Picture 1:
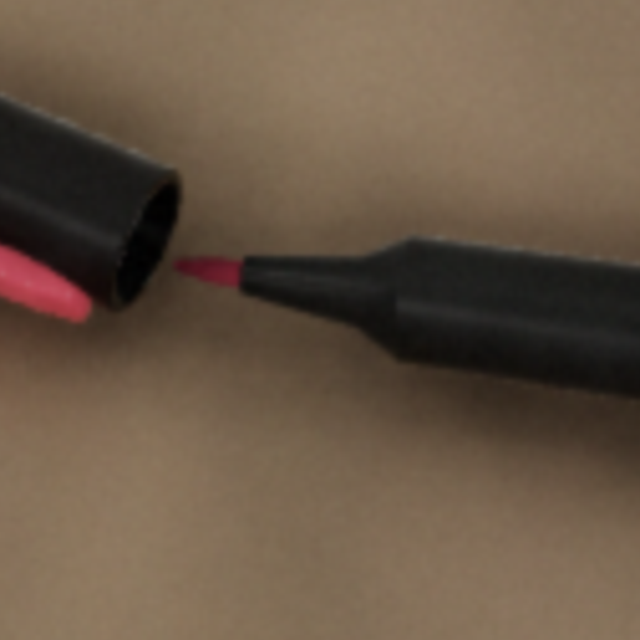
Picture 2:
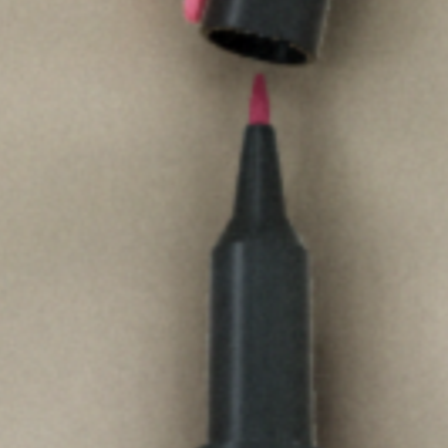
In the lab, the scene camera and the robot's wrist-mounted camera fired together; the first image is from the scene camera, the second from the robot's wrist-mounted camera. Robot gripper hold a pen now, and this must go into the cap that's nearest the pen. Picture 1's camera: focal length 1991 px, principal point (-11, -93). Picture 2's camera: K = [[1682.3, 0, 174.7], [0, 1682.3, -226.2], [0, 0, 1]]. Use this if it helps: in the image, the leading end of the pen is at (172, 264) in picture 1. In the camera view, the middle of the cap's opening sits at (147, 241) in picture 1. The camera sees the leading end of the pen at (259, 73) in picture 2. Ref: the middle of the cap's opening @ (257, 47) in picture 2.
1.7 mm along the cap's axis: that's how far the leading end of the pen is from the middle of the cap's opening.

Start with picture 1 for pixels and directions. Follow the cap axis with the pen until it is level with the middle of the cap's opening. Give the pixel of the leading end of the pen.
(151, 254)

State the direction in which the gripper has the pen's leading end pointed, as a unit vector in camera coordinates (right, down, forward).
[-0.93, -0.08, 0.36]

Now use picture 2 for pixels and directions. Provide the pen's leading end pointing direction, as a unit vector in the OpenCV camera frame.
[0.03, -0.85, 0.52]

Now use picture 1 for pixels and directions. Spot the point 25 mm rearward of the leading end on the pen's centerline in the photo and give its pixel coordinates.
(550, 319)

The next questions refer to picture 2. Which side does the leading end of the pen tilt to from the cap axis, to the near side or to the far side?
far side

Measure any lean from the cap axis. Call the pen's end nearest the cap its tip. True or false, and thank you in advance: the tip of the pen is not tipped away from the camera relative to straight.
False

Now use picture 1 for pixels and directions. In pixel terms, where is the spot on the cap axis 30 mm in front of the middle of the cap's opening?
(577, 438)

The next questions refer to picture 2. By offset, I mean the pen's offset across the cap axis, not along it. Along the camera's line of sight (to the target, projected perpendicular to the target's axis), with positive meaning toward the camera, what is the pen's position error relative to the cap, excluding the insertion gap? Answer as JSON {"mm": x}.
{"mm": -2.0}

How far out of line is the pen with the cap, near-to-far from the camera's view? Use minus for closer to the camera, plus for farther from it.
+2.0 mm

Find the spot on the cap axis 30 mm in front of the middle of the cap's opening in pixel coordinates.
(172, 406)

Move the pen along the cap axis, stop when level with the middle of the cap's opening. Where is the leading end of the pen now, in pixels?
(263, 54)

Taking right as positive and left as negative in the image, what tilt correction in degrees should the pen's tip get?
12°

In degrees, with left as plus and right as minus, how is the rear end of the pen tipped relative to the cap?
-12°
